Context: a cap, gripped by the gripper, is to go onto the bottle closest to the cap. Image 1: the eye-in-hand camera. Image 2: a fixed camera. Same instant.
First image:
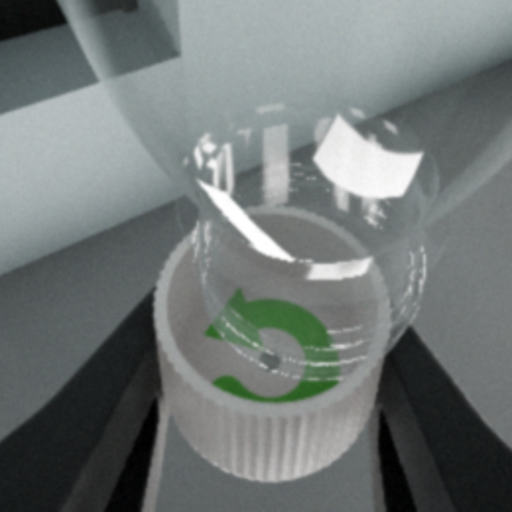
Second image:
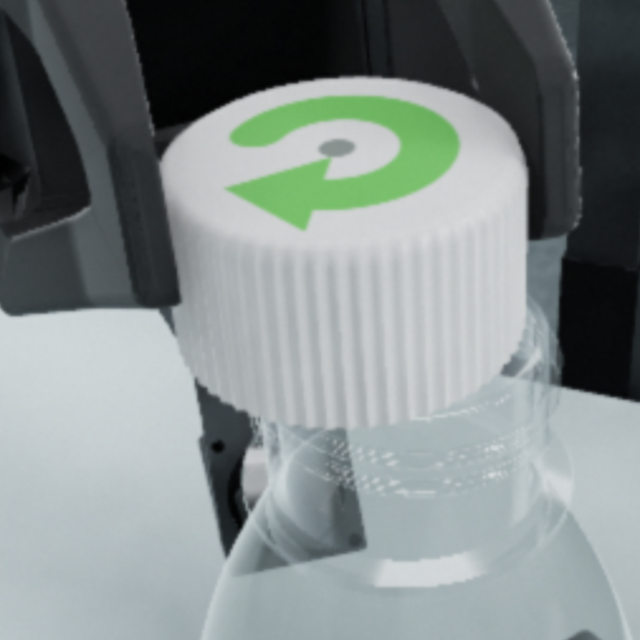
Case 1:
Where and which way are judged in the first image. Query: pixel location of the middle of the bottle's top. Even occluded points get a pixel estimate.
(306, 282)
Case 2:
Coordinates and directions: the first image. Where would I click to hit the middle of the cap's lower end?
(272, 295)
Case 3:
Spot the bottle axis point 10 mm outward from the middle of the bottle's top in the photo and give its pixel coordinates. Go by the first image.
(303, 329)
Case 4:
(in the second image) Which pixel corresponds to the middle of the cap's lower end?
(349, 314)
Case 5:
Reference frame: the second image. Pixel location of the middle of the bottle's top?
(400, 328)
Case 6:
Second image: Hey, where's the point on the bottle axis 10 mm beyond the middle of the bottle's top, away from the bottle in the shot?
(397, 234)
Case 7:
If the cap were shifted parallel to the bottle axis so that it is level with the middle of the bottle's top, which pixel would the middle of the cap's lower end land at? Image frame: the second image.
(350, 332)
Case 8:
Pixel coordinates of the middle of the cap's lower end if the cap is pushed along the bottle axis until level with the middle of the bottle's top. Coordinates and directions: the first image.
(272, 285)
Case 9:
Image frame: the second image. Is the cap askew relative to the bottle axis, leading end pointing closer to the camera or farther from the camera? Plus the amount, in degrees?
1° farther
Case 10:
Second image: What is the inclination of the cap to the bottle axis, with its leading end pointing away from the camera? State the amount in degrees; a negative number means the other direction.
1
